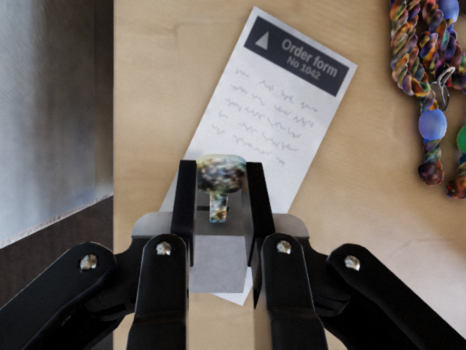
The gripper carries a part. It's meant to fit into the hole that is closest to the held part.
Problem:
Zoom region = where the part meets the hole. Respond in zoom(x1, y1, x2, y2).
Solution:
zoom(140, 120, 340, 320)
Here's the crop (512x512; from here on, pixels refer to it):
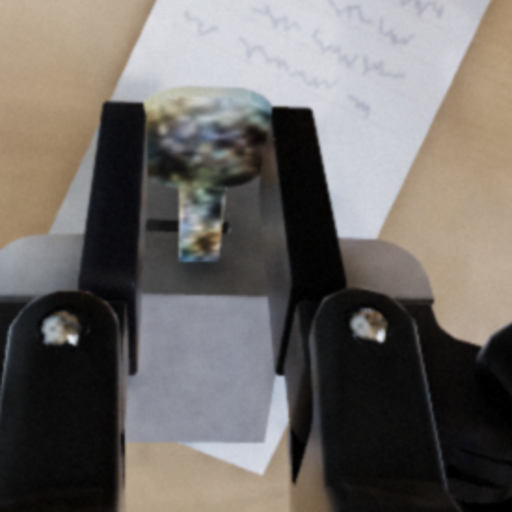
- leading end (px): (198, 255)
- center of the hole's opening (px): (183, 226)
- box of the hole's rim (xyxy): [135, 218, 230, 233]
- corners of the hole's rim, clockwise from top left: (136, 218), (229, 221), (230, 233), (135, 230)
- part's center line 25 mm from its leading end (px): (203, 192)
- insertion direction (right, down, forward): [-0.09, 0.86, 0.51]
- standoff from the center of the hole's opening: 1 mm
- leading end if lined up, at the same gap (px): (183, 221)
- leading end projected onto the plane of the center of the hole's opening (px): (198, 259)
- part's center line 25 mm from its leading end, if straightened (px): (205, 156)
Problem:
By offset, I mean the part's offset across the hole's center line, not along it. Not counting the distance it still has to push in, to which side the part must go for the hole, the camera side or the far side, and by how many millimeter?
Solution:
To the far side, 11 mm.
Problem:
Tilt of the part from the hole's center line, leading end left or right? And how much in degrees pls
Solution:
0 degrees
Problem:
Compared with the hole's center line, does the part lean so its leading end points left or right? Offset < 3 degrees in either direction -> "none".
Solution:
none
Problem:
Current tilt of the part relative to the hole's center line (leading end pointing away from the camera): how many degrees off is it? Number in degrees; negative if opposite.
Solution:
+22
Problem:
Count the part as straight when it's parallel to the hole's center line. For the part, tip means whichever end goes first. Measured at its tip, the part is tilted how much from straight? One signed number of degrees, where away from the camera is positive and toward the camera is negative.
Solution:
+22°
